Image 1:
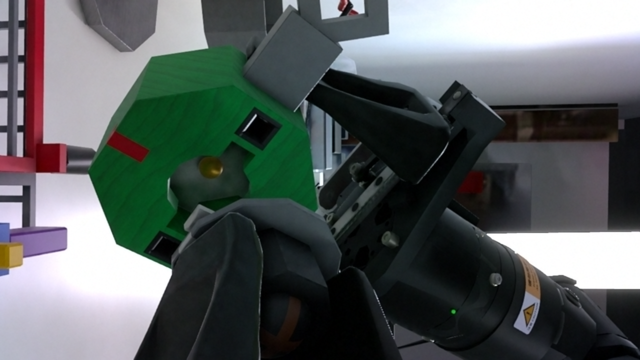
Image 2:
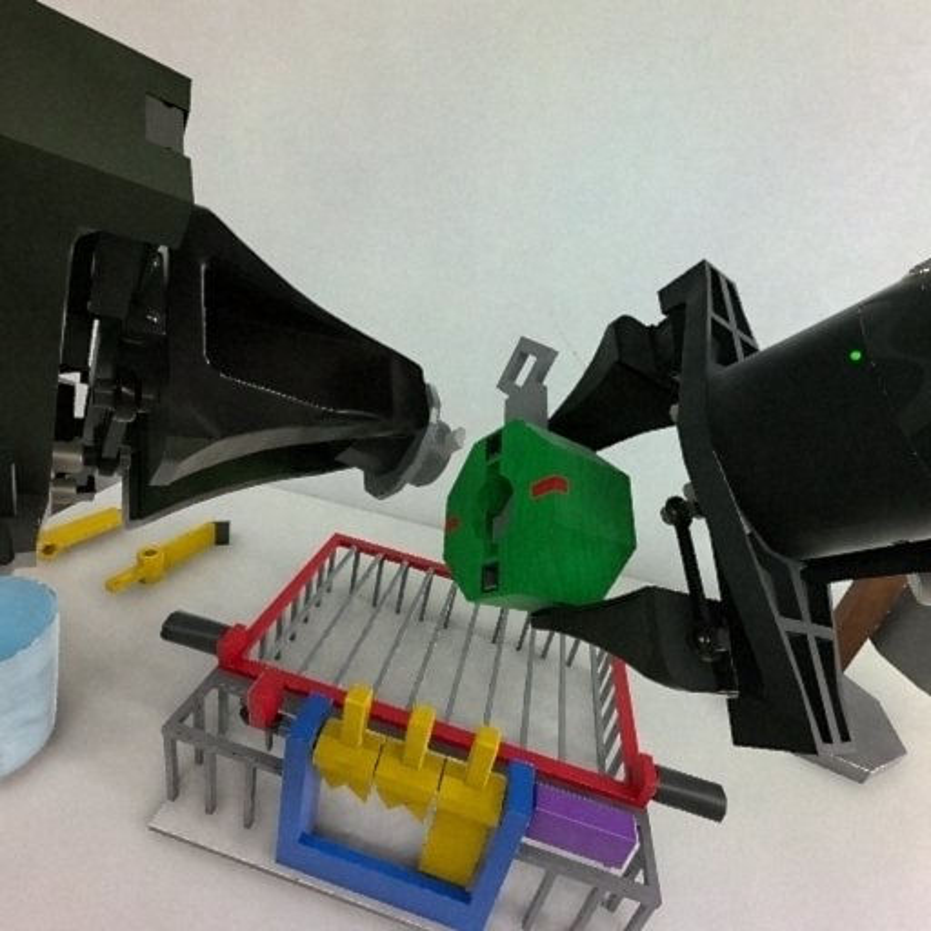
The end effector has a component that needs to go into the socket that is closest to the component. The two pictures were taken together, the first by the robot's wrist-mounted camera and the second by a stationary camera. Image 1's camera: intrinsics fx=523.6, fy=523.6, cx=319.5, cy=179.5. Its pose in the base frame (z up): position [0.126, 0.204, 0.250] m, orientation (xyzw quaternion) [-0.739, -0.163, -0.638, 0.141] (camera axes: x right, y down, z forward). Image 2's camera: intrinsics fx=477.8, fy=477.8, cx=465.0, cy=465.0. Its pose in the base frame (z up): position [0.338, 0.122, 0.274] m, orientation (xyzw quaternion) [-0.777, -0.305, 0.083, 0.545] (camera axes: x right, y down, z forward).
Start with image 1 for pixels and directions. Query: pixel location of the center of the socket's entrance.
(210, 191)
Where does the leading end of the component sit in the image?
(248, 239)
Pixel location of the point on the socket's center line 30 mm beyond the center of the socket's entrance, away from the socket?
(207, 251)
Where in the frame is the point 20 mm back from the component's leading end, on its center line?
(262, 287)
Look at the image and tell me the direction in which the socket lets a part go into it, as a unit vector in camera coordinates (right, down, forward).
[-0.15, -0.51, 0.85]
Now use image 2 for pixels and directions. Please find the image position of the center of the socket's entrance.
(492, 507)
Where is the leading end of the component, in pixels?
(435, 457)
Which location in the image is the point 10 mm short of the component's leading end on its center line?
(410, 445)
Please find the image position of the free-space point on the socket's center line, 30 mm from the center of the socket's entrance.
(423, 487)
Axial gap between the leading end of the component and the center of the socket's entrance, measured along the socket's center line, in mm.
30.1 mm
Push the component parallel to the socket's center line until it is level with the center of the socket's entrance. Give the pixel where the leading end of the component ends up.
(503, 479)
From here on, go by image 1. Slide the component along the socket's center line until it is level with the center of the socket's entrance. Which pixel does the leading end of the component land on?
(245, 180)
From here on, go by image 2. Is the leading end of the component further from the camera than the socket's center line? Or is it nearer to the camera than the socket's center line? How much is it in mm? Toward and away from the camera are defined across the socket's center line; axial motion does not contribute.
2.0 mm nearer
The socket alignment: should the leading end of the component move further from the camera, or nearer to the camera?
Further
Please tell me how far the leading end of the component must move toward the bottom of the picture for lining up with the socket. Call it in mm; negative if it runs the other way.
11.1
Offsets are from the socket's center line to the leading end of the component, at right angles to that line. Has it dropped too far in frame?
No
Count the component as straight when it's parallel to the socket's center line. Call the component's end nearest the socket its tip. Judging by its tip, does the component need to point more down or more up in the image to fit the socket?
up
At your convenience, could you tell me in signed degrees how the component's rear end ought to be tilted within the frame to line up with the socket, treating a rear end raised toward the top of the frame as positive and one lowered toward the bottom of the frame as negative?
-7°
